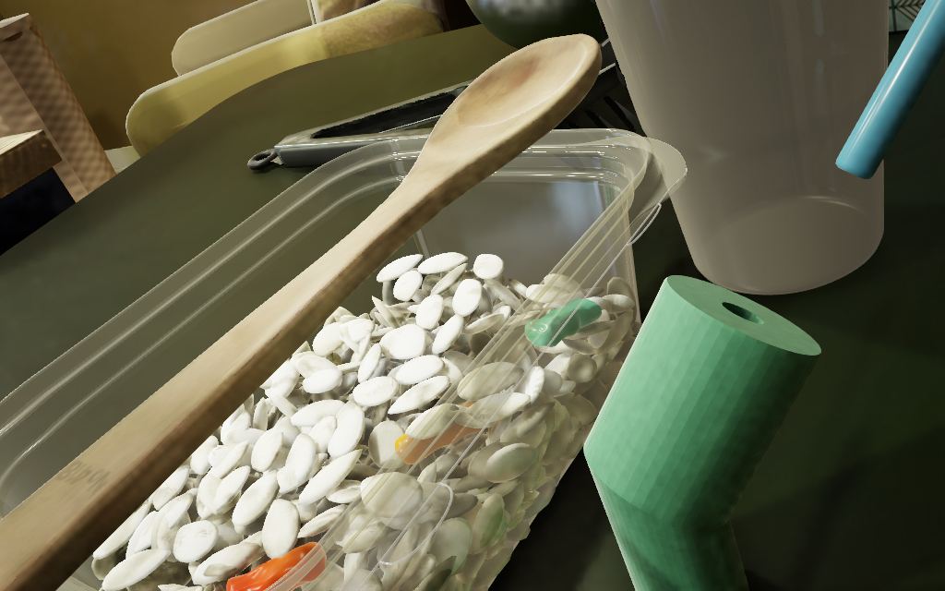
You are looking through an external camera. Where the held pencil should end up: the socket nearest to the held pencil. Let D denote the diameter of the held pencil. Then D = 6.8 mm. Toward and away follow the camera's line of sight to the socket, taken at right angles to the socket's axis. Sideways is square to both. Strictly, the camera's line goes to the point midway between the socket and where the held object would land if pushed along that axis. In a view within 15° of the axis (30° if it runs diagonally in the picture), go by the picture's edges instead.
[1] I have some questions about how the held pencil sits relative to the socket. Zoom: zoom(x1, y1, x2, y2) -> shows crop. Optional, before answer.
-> zoom(485, 0, 945, 460)
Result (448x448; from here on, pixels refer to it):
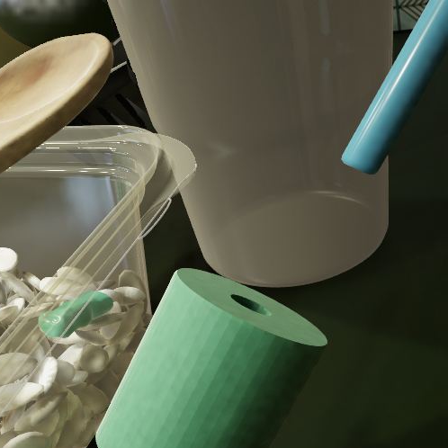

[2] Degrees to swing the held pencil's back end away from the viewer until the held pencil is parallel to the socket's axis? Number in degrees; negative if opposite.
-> +1

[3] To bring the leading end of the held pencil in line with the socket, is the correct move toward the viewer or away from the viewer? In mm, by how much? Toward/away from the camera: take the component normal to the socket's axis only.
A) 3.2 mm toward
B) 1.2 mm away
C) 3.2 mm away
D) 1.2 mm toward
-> A

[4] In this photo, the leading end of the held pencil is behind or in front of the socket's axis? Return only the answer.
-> behind
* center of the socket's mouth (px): [250, 304]
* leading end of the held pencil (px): [356, 169]
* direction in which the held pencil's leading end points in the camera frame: [-0.38, 0.87, 0.33]
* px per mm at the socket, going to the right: 5.4
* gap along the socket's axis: 30.5 mm
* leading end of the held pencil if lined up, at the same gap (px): [328, 157]
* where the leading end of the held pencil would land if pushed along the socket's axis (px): [277, 314]
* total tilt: 2 deg
